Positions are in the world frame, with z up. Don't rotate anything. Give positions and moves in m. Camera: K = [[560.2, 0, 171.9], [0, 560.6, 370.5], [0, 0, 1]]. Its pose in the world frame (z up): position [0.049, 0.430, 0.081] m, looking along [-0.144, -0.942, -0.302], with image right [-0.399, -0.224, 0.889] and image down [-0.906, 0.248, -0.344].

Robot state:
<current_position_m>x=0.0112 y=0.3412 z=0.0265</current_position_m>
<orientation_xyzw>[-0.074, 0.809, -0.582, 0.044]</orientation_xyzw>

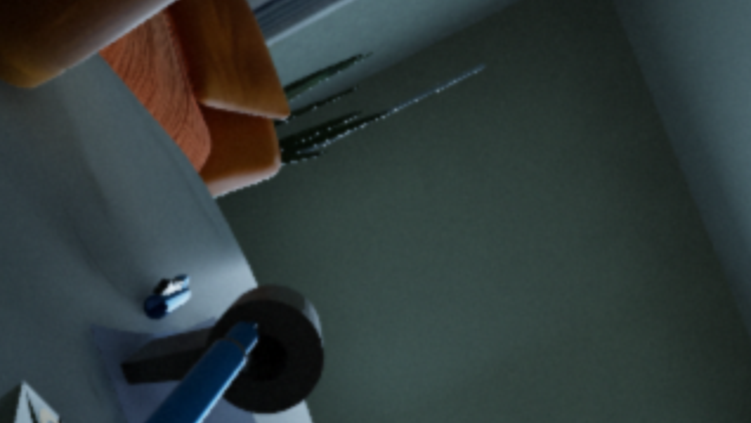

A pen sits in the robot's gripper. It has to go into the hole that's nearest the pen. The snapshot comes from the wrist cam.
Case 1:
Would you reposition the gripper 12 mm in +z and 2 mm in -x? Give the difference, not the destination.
x=-0.0020 y=0.0000 z=0.0120
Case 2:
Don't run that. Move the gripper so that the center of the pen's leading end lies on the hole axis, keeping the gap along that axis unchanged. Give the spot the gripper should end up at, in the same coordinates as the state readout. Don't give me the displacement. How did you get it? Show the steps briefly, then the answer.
Now at x=0.0112 y=0.3412 z=0.0265
Move by x=-0.0129 y=0.0000 z=-0.0023
x: 0.0112 - 0.0129 = -0.0017
y: 0.3412 + 0.0000 = 0.3412
z: 0.0265 - 0.0023 = 0.0242
Answer: x=-0.0017 y=0.3412 z=0.0242
